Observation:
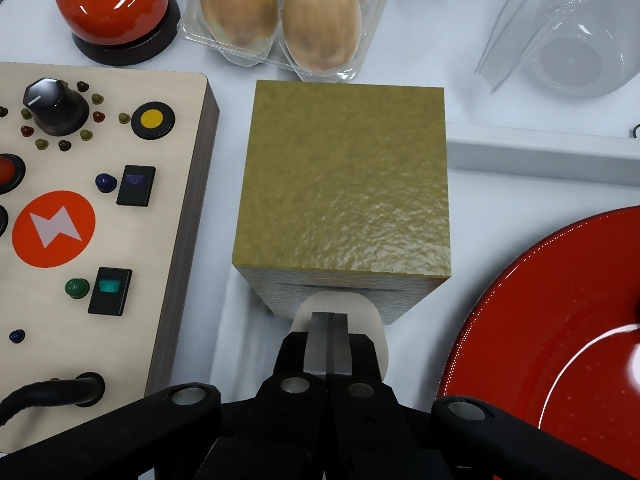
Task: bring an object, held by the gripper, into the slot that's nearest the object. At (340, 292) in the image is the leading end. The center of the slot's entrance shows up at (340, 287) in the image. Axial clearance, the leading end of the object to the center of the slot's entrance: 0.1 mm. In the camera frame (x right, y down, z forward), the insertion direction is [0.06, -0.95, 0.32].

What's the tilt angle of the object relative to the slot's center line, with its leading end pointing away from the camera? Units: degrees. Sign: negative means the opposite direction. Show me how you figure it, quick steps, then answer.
If it were straight, the object would be seen about 79° from end-on
It's seen about 78° from end-on
Its back end leans 79 - 78 = 1° toward the camera, so its leading end points away from the camera
Final answer: +1

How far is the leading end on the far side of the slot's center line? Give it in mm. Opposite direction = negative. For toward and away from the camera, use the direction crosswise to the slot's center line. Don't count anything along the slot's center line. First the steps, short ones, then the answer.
Leading end at (340, 292), slot at (340, 287)
Gap along the axis ≈ 0.1 mm
Pushed straight in, it lands at (340, 291)
Its miss has a component of 3.7 px away from the camera
Scale that way ≈ 0.64 px/mm
Offset = 3.7 / 0.64 = 5.8 mm
Final answer: +5.8
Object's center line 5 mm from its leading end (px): (339, 307)
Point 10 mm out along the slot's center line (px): (338, 320)
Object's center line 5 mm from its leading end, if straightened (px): (339, 307)
